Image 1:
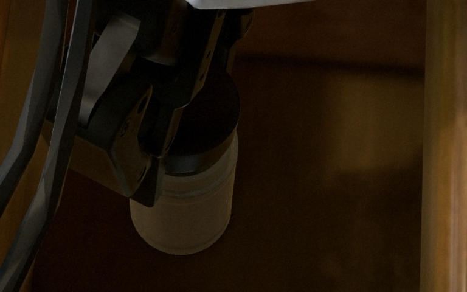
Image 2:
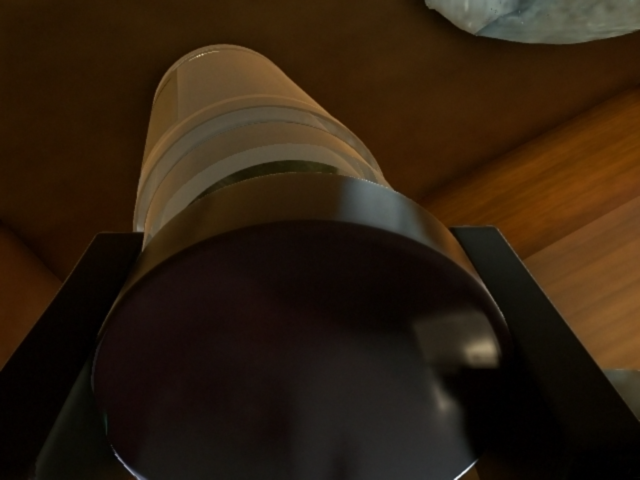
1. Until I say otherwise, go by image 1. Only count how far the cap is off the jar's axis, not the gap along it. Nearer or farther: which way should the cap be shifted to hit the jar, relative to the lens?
Nearer
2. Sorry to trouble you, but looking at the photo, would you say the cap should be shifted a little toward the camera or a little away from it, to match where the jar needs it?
toward
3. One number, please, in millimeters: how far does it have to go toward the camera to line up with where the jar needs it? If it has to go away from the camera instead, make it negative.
+1.2 mm
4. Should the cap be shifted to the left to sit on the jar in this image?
No
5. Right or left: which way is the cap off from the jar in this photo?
It's off to the left.
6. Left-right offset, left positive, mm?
2.4 mm
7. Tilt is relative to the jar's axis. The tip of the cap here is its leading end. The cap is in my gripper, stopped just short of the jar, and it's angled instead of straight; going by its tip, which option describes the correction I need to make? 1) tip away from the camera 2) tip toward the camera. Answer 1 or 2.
1
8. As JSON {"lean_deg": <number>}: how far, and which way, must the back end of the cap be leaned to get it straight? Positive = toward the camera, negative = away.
{"lean_deg": 11}
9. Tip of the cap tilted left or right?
Left
